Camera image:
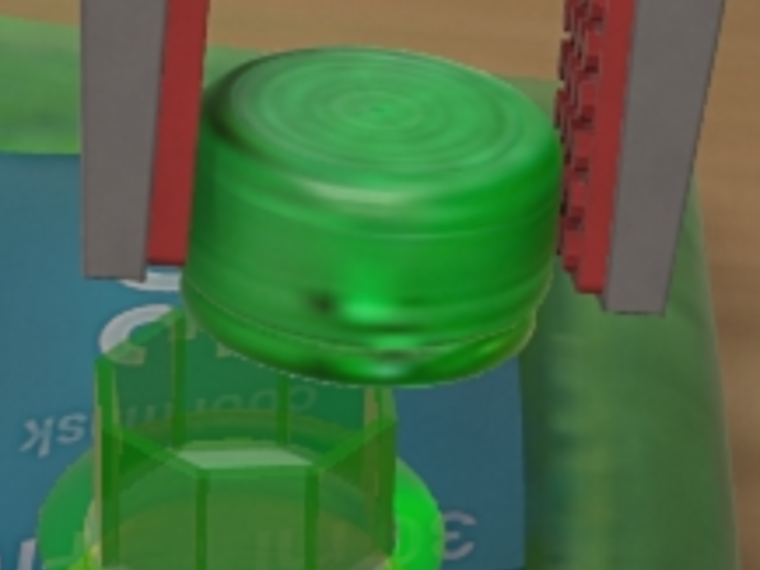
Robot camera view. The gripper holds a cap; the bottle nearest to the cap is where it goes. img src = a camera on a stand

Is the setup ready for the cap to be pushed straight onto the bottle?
No. Tilt the cap's top 3° to the left and 9° nearer to the camera, pivoting on its bottom. Shift the cap 8.5 mm to the left and 7.4 mm nearer to the camera. Then slide it straight on.
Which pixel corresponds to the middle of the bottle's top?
(245, 389)
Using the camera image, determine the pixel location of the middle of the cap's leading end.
(357, 307)
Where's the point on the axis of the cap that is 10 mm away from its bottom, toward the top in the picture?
(369, 193)
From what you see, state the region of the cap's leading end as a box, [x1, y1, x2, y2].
[179, 229, 533, 390]
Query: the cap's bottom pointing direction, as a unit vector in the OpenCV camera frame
[-0.11, 0.89, 0.45]
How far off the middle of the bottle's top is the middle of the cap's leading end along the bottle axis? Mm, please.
3.0 mm
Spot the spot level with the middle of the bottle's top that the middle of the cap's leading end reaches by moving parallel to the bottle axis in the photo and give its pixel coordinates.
(355, 338)
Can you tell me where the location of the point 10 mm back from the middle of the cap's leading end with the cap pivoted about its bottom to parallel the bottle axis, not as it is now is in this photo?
(361, 202)
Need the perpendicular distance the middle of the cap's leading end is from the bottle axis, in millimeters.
11.3
